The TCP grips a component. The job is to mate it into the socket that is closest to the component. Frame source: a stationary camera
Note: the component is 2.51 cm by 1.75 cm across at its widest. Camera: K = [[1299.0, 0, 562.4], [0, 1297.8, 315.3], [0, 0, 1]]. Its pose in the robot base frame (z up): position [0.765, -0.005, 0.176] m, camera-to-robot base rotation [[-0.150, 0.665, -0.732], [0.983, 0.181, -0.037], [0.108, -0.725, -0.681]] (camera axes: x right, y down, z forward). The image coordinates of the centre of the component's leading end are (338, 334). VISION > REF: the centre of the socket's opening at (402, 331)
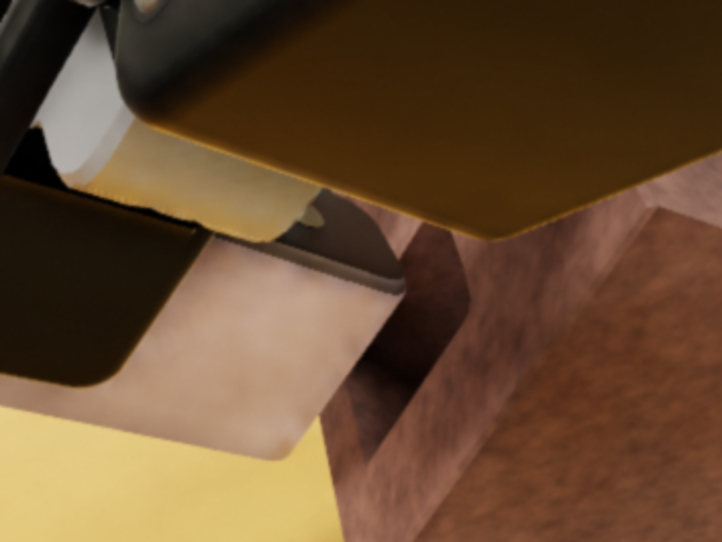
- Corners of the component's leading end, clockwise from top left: (376, 211), (421, 290), (300, 459), (264, 374)
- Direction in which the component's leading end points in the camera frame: [0.70, 0.25, 0.67]
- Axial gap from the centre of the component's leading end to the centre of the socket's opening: 7 mm
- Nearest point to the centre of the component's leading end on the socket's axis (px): (348, 318)
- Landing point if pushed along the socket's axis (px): (392, 347)

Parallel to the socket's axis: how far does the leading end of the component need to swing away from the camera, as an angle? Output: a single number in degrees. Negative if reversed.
-10

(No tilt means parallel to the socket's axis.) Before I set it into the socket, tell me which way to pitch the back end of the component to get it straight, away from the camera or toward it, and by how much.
Away from the camera by 10°

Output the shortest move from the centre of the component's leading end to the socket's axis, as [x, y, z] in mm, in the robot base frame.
[-0.5, 1.0, 2.2]

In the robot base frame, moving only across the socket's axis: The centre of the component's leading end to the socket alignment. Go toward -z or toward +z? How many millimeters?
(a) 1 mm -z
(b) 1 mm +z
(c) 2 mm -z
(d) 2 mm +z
d

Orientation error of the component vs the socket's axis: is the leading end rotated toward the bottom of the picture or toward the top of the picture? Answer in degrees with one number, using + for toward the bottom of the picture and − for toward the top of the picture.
+3

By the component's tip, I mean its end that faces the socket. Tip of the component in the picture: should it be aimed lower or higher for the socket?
higher

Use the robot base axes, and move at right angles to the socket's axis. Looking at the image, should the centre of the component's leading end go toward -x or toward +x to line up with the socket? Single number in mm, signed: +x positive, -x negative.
-1

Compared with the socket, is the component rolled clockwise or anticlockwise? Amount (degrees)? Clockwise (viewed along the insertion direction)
7 deg anticlockwise

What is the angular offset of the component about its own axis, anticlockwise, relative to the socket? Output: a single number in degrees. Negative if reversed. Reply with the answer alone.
+7

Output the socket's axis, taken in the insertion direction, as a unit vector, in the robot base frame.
[-0.37, 0.82, -0.44]

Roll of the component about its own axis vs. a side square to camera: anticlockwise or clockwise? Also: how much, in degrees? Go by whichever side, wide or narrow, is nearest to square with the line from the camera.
31 deg clockwise

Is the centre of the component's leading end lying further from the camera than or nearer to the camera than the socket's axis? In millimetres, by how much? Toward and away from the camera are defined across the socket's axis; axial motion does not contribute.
1 mm further
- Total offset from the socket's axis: 2 mm
